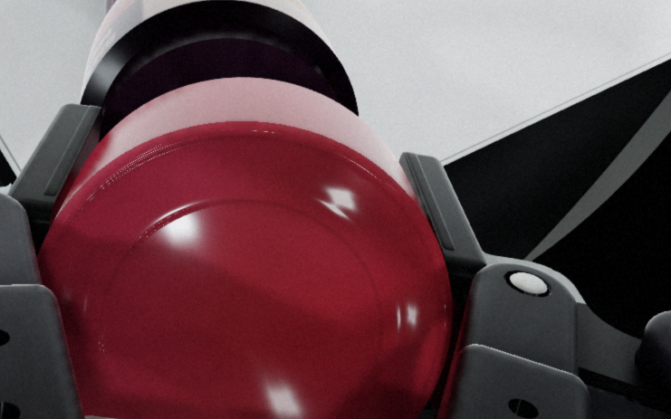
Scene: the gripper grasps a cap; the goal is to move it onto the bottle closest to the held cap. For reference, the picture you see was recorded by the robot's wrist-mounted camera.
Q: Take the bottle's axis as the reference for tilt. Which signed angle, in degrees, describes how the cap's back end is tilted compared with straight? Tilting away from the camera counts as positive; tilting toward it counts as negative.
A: -4°

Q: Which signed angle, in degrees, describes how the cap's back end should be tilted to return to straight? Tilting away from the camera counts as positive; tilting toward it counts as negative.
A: +4°

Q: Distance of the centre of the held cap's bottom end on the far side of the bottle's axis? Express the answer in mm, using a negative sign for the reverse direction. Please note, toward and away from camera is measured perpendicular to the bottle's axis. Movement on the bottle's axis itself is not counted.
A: 3.4

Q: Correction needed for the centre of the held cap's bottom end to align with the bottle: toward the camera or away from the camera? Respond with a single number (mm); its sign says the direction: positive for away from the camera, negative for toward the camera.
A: -3.4

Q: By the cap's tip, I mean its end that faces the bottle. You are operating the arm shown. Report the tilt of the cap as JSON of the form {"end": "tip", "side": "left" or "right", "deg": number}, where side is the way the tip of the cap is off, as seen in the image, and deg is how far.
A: {"end": "tip", "side": "right", "deg": 5}

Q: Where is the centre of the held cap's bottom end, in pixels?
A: (242, 249)

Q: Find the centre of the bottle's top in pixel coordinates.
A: (225, 163)

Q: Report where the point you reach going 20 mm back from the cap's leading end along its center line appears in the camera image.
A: (241, 322)

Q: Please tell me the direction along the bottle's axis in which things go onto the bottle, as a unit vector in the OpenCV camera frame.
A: [-0.13, -0.29, 0.95]

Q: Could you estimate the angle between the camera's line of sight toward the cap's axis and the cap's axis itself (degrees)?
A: 25°

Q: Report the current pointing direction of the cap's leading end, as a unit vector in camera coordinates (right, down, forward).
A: [-0.04, -0.23, 0.97]

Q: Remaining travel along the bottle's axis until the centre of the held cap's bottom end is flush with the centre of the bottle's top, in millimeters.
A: 22.7 mm

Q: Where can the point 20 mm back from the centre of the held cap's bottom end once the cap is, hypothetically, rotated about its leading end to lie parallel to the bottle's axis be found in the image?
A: (257, 330)

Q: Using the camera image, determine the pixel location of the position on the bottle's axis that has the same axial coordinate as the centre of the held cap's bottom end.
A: (236, 228)

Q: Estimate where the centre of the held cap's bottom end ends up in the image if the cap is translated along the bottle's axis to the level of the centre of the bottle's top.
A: (230, 182)
